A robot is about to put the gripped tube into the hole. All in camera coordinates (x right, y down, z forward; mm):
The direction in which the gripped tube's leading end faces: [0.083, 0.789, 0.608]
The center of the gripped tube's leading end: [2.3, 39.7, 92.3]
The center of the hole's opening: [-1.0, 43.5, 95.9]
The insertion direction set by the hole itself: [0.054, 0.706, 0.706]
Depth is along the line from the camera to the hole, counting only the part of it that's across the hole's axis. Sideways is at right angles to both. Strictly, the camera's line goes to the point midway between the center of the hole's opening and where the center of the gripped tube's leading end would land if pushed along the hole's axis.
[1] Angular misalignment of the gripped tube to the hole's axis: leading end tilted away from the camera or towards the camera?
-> towards
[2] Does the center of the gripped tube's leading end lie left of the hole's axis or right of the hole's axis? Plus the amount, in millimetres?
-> 3.6 mm right
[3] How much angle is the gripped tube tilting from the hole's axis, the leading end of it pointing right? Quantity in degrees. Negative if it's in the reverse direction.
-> 1
